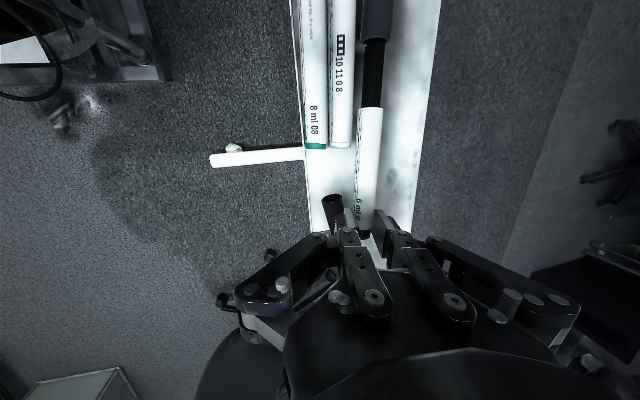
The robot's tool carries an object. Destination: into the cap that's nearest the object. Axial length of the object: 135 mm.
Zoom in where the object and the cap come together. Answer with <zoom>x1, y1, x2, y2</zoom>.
<zoom>320, 0, 430, 110</zoom>
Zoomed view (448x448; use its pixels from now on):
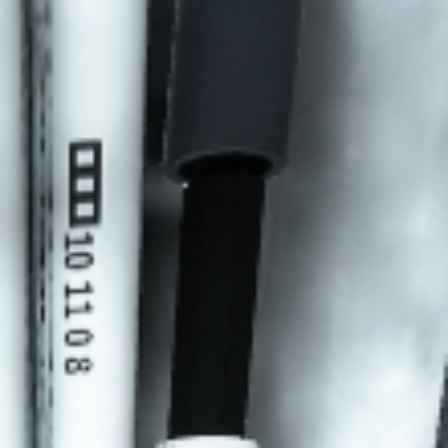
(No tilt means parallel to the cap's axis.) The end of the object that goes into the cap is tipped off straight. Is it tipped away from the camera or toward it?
away
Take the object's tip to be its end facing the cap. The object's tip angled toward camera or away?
away
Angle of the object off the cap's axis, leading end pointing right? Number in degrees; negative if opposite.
-2
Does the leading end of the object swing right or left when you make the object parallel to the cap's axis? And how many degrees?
Right, 2°
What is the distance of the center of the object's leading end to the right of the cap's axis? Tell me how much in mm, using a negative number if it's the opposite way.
0.3
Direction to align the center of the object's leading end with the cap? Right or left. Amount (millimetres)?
Left, 0.3 mm
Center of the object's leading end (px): x=224, y=192
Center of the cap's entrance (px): x=224, y=166
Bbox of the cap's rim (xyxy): [177, 149, 273, 181]
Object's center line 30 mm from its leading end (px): x=209, y=393
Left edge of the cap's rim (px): x=176, y=168
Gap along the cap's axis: 4.2 mm
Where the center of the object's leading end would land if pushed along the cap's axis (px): x=227, y=160
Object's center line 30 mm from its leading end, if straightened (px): x=203, y=397
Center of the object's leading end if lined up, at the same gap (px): x=221, y=197
